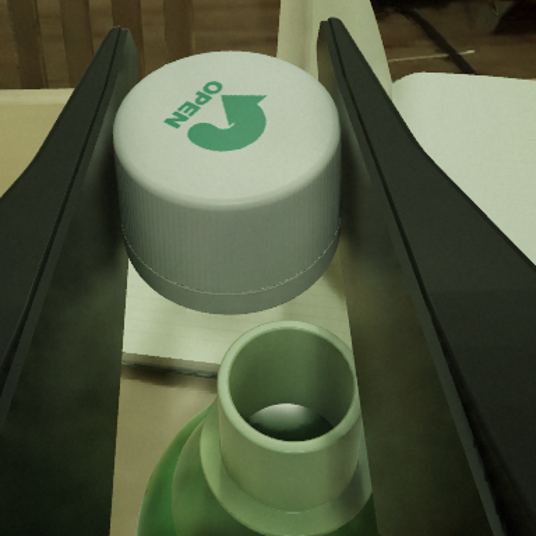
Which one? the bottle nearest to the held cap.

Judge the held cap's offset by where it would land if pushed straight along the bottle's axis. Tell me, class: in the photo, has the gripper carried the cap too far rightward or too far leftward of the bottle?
It has carried it too far leftward.

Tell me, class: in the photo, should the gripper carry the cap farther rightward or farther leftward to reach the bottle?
It should carry it farther rightward.

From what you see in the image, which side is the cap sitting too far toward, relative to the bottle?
The left

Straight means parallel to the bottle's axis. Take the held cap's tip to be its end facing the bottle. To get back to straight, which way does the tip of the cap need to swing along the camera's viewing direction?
Toward the camera

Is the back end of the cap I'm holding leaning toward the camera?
Yes.

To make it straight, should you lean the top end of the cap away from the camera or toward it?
away
